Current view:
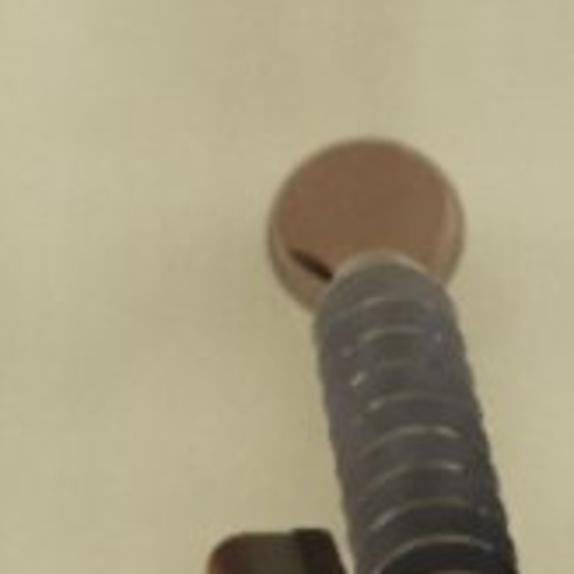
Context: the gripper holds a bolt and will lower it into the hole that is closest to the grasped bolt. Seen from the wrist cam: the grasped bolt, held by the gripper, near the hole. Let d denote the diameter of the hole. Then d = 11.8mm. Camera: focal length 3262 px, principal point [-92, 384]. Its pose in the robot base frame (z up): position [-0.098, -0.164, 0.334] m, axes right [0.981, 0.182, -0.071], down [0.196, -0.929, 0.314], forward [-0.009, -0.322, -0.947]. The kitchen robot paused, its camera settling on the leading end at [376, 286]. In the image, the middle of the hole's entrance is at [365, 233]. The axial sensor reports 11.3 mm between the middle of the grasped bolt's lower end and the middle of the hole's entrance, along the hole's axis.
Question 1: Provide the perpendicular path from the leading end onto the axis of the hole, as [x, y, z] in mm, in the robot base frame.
[0.0, 0.3, 0.0]
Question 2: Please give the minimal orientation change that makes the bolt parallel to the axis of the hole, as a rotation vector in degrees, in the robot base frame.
[-16, -7, 0]
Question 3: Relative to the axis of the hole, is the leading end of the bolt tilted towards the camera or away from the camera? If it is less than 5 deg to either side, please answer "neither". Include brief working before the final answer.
If it were straight, the bolt would be seen about 17° from end-on
It's seen about 34° from end-on
Its back end leans 34 - 17 = 17° away from the camera, so its leading end points towards the camera
So: towards
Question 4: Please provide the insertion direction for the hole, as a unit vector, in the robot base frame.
[0.00, 0.00, -1.00]
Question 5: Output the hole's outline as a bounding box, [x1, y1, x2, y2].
[273, 144, 458, 321]
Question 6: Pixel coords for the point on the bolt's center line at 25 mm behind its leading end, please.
[426, 527]
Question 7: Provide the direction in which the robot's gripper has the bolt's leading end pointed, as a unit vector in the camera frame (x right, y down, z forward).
[0.00, -0.58, 0.82]
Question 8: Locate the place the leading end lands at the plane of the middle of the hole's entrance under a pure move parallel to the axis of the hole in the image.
[365, 238]
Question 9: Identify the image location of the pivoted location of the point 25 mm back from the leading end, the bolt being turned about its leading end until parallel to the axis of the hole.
[404, 413]
